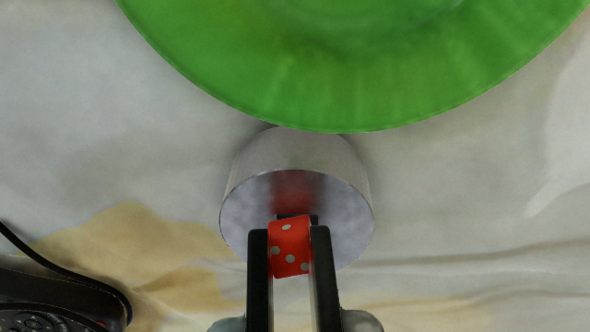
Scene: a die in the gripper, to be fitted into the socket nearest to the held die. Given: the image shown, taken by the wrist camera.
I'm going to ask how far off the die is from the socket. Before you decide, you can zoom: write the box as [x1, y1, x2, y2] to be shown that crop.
[230, 190, 330, 290]
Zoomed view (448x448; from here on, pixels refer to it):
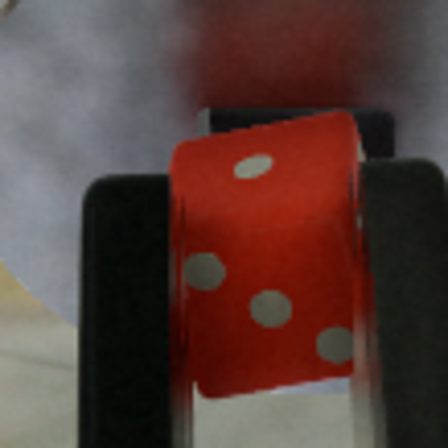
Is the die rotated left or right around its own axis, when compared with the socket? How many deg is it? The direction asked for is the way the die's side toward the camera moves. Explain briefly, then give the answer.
Across its leading end, its midline runs from (194, 217) to (374, 183)
Matched to the socket, that would run from (191, 198) to (376, 203)
So it's rolled about 14° left
Answer: left, 14 degrees
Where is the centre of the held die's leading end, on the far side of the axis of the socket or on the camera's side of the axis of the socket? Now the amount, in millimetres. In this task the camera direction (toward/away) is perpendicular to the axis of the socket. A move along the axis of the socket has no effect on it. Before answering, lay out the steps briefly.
Leading end at (283, 200), socket at (297, 179)
Gap along the axis ≈ 2.3 mm
Pushed straight in, it lands at (285, 180)
Its miss has a component of 2.1 px away from the camera
Scale that way ≈ 8.4 px/mm
Offset = 2.1 / 8.4 = 0.2 mm
Answer: far side, 0.2 mm
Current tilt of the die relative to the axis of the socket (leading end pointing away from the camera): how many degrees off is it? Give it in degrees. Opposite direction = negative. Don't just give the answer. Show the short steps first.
Leading end at (283, 200)
10 mm back along its center line: (275, 267)
If it were straight, that would be at (277, 296)
The difference has a component of 24.2 px towards the camera
At about 8.59 px/mm, that's 24.2 / 8.59 = 2.8 mm
Its back end leans asin(2.8 / 10) = 16° that way, so its leading end points away from the camera
Answer: 16
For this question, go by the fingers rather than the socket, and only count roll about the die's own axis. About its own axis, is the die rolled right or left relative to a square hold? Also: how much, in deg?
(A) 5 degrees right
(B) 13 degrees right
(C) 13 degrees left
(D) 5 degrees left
C
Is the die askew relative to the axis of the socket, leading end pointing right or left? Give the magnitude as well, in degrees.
right, 2 degrees
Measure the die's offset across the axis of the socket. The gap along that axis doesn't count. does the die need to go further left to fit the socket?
no
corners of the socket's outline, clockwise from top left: (194, 105), (396, 108), (394, 247), (204, 244)
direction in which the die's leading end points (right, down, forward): [0.06, -0.35, 0.93]
